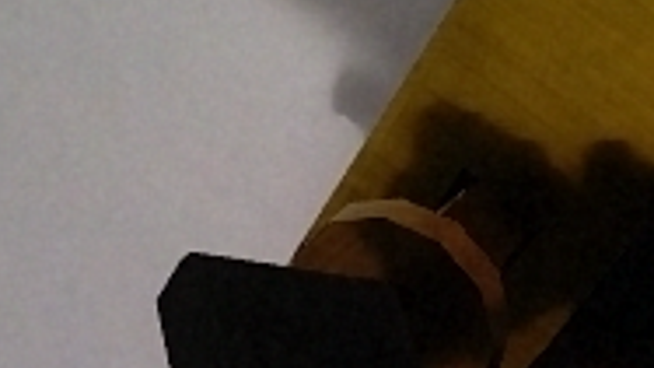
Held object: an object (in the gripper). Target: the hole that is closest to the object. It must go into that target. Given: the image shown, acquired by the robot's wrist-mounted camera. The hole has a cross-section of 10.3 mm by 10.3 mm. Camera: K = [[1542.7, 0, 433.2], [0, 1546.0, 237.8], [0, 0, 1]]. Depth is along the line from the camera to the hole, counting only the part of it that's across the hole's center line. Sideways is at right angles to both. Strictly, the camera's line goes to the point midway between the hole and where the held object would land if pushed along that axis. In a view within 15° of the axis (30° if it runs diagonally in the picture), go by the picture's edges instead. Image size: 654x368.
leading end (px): x=485, y=219
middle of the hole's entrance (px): x=478, y=230
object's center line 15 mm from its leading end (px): x=433, y=273
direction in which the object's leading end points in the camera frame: [0.41, -0.41, 0.81]
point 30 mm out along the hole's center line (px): x=368, y=347
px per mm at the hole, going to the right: 8.2
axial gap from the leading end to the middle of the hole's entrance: 1.8 mm
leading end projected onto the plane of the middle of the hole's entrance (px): x=490, y=213
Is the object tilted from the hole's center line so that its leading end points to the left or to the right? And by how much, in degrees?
0.0°
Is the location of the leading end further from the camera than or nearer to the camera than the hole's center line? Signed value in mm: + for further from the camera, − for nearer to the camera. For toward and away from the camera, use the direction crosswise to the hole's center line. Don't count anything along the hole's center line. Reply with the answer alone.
-3.2
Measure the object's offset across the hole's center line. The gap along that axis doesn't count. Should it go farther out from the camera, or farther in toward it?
Farther out from the camera, 3.2 mm.
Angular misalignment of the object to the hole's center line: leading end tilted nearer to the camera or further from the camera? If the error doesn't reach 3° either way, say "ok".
ok
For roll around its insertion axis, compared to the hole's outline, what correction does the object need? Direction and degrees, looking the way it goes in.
Counterclockwise 12.5°
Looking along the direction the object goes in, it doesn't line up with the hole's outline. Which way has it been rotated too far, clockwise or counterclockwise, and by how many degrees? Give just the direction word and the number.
clockwise 12.5
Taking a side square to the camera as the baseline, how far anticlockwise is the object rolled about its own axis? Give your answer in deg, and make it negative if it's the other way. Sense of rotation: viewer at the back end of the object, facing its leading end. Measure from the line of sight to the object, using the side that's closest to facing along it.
-6.4
